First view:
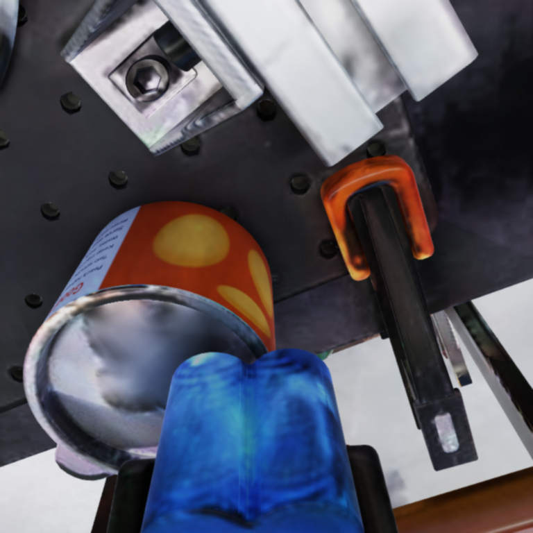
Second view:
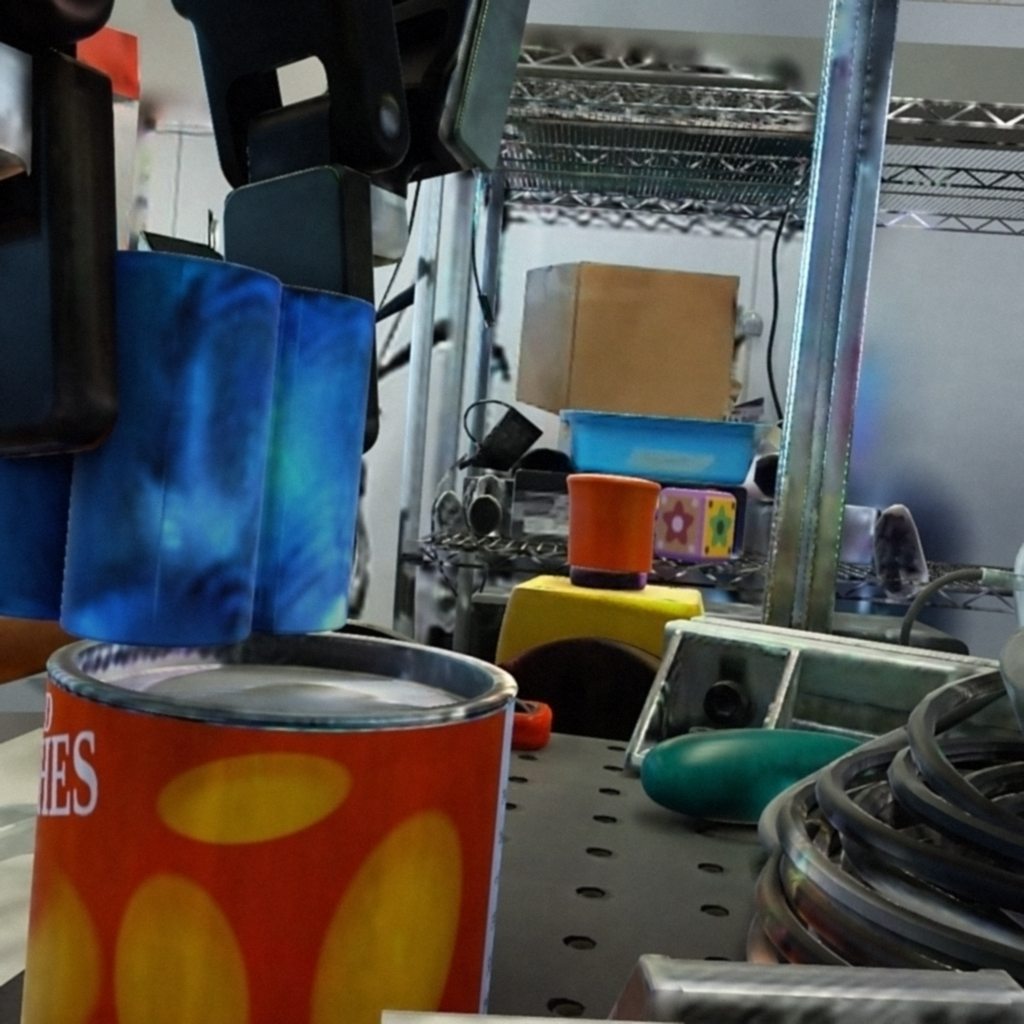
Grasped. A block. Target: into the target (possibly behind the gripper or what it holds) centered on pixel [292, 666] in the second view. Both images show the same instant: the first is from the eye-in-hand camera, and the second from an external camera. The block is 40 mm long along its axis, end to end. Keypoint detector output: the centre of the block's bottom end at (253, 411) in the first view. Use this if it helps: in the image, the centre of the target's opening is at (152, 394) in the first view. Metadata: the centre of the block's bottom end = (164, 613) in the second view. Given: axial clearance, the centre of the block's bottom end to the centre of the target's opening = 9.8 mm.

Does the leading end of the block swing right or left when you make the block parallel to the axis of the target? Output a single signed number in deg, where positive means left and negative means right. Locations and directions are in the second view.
-1
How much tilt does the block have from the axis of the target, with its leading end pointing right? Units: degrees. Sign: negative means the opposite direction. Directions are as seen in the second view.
-1
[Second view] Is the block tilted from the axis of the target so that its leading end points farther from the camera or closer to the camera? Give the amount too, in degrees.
Farther, 1 degree
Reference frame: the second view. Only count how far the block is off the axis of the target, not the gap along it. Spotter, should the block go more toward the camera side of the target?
No
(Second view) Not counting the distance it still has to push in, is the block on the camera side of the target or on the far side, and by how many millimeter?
On the camera side, 19.8 mm.
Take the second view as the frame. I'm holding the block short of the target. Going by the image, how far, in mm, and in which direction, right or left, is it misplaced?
16.8 mm, left
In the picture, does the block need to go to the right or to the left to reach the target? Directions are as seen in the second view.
It needs to go to the right.
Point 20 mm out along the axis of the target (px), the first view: (138, 458)
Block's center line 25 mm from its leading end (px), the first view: (254, 502)
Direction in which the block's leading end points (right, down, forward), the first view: [-0.03, -0.46, 0.89]
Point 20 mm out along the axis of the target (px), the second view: (302, 527)
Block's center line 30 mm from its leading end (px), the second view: (185, 366)
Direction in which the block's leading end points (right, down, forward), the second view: [-0.10, 0.99, 0.05]
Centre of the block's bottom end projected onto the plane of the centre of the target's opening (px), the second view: (159, 693)
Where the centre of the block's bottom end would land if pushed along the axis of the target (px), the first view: (253, 383)
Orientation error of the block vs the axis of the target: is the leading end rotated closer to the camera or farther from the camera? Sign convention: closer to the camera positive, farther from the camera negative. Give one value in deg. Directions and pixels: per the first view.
-1
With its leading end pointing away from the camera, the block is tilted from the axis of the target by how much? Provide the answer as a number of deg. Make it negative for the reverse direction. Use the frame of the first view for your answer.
+1
